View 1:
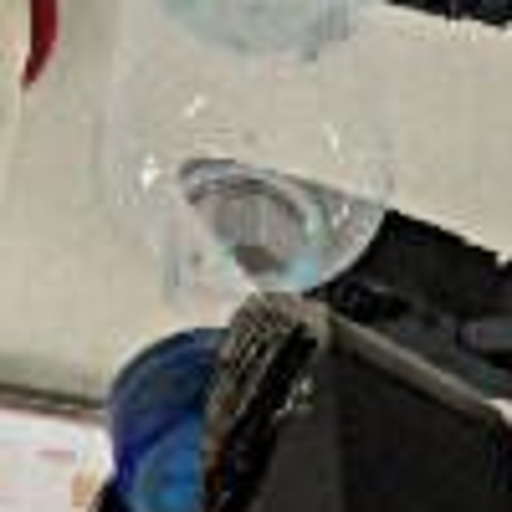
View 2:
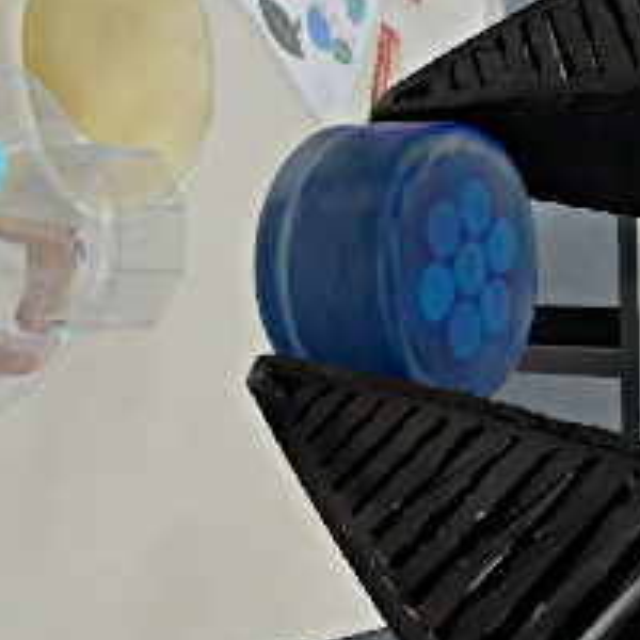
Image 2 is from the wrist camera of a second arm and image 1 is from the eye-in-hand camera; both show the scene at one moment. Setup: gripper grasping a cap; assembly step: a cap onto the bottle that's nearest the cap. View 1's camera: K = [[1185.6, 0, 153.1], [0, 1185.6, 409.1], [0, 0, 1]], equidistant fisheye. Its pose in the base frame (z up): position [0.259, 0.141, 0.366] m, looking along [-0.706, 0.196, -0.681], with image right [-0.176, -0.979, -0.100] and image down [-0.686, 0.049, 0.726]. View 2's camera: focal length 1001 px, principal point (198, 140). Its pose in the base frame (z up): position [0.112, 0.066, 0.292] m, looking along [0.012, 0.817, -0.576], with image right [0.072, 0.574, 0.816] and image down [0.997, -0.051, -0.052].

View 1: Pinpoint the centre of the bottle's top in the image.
(234, 291)
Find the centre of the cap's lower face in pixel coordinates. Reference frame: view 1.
(204, 401)
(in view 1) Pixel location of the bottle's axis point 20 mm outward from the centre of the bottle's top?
(227, 371)
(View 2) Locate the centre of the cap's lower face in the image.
(345, 259)
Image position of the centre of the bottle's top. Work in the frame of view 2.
(133, 237)
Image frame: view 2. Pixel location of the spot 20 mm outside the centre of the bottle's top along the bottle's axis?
(264, 238)
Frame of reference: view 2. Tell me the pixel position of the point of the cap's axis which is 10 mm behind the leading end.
(417, 264)
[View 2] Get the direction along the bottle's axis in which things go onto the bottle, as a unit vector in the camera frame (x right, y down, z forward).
[-0.82, 0.05, 0.58]
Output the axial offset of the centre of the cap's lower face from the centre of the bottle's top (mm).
29.1
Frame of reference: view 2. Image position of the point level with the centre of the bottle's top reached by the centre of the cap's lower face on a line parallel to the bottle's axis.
(147, 256)
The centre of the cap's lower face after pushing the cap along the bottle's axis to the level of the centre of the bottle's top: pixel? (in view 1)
(216, 280)
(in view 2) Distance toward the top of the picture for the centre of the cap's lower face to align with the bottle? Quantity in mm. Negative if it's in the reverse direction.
2.4
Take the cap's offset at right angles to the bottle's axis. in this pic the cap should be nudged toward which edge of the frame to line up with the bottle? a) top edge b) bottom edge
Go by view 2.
a
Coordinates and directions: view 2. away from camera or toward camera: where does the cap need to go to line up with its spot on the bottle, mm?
toward camera, 3.2 mm
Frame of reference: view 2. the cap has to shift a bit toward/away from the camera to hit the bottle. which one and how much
toward, 3.2 mm
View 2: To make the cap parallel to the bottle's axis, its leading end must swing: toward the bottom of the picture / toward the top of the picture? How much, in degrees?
2° down
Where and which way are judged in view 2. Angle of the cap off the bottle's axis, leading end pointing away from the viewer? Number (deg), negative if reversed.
12
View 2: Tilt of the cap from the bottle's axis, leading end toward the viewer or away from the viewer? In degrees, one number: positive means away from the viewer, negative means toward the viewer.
12
